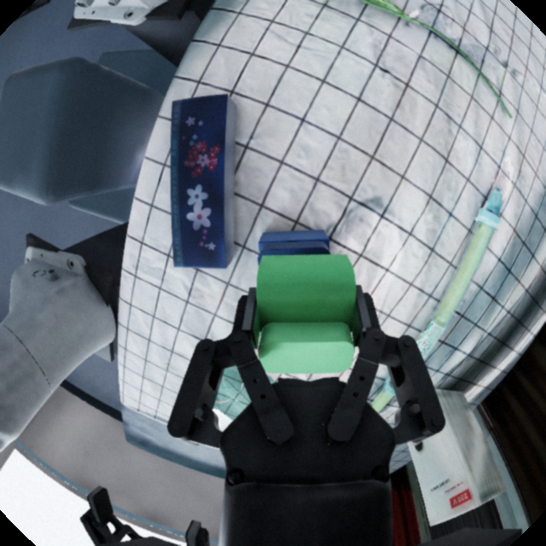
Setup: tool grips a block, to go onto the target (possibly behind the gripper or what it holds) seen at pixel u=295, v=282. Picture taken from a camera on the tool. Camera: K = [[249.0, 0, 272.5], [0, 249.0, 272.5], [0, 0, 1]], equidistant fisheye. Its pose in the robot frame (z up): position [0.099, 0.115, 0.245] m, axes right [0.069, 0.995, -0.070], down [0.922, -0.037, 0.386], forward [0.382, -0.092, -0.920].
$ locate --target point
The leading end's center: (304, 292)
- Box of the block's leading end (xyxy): [262, 254, 347, 324]
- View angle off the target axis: 25°
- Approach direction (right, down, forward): [0.07, -0.39, 0.92]
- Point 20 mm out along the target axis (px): (295, 293)
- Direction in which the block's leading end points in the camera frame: [0.08, -0.42, 0.91]
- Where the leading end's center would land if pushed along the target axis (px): (303, 283)
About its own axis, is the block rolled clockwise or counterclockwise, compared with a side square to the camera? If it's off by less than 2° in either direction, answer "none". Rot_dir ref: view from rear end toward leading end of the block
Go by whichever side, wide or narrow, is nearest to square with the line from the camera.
Clockwise
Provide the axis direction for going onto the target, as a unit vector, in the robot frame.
[0.00, 0.00, -1.00]
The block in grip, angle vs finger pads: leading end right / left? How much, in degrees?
0°
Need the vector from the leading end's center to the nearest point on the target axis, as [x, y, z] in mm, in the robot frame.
[-1.0, -7.1, 0.0]
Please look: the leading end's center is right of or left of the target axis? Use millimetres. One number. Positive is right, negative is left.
+7
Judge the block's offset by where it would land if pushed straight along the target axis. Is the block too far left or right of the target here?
right
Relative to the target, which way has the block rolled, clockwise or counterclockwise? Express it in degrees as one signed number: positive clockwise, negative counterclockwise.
+1
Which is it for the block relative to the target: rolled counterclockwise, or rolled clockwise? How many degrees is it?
Clockwise, 1°
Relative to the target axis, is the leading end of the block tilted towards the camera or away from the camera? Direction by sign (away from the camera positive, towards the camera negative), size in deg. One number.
-2
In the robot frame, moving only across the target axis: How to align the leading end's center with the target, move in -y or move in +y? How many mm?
-y, 7 mm
